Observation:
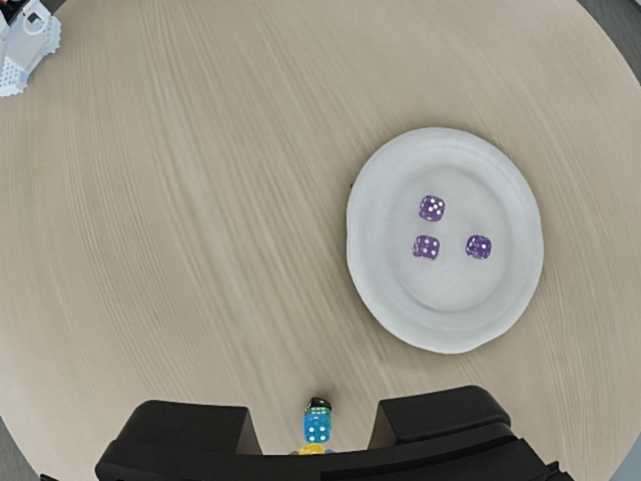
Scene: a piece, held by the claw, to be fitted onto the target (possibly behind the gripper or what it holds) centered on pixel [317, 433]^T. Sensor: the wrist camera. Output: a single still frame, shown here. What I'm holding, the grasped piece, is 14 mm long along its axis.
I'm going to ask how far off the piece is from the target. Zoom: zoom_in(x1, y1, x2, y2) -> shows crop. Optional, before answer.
zoom_in(250, 371, 360, 481)
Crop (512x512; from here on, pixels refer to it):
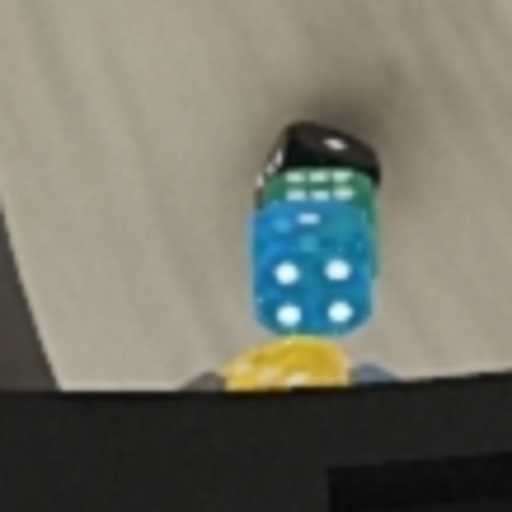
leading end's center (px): (294,387)
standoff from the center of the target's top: 15.6 mm
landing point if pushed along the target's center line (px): (289,321)

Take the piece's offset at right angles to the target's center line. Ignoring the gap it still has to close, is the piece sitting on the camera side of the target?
No

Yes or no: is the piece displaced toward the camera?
No

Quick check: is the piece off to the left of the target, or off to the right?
It's off to the left.

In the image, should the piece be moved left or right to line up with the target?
Right
